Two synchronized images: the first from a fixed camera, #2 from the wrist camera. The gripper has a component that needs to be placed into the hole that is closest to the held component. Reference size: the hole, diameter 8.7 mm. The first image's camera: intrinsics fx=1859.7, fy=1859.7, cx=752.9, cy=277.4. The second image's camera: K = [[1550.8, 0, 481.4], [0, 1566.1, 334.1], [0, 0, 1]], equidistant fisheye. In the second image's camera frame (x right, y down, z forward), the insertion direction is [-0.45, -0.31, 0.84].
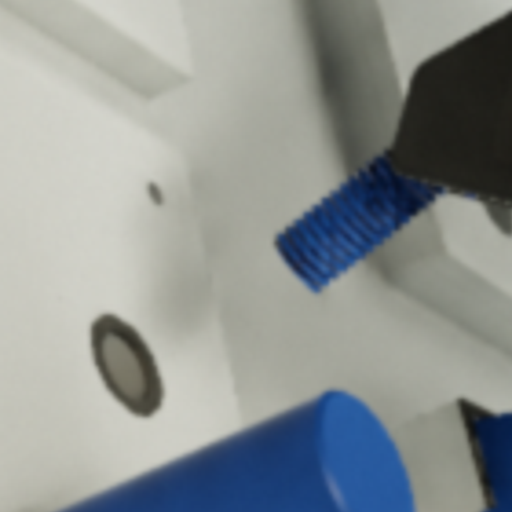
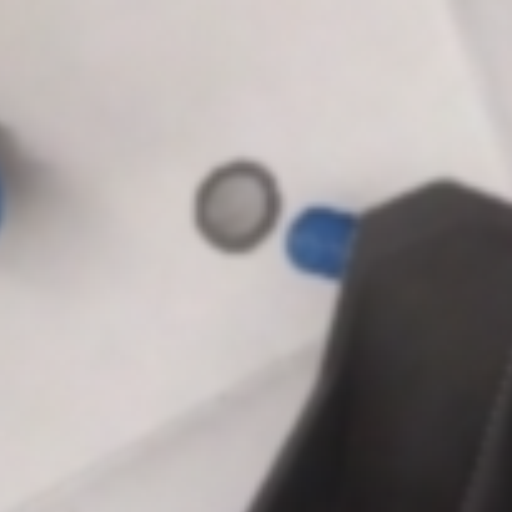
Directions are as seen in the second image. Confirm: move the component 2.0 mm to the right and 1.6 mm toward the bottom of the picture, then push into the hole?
Not yet. That move goes the wrong way. Swing the component's back end 17° to the left and 3° toward the bottom of the picture, pivoting on its leading end. Shift the component 2.0 mm to the left and 1.6 mm toward the bottom of the picture. Then push it straight in.
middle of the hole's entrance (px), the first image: [127, 365]
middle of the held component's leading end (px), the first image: [296, 264]
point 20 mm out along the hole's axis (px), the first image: [276, 298]
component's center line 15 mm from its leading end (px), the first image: [400, 182]
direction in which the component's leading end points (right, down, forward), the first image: [-0.79, 0.62, 0.01]
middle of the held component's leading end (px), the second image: [311, 238]
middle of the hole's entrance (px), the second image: [238, 207]
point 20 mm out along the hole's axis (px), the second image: [287, 245]
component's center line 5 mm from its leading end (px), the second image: [336, 245]
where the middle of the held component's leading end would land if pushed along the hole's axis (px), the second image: [251, 193]
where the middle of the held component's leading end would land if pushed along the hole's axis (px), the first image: [119, 345]
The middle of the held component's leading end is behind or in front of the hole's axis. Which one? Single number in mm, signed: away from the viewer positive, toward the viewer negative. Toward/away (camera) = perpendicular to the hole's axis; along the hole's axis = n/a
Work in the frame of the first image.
0.5
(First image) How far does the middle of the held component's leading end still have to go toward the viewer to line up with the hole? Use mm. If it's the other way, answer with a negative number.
0.5
